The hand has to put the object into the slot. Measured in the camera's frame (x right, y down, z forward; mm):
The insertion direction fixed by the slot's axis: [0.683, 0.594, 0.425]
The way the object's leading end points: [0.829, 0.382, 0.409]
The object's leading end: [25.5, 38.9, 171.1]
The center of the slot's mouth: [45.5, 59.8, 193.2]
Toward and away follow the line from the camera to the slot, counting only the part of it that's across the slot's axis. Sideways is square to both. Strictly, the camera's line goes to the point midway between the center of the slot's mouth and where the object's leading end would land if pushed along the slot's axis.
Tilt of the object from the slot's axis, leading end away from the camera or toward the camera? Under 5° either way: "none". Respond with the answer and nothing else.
none
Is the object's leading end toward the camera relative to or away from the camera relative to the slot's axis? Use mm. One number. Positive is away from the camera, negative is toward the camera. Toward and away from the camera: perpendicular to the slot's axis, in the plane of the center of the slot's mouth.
-8.0
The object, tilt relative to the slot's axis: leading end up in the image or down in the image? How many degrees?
up, 15°
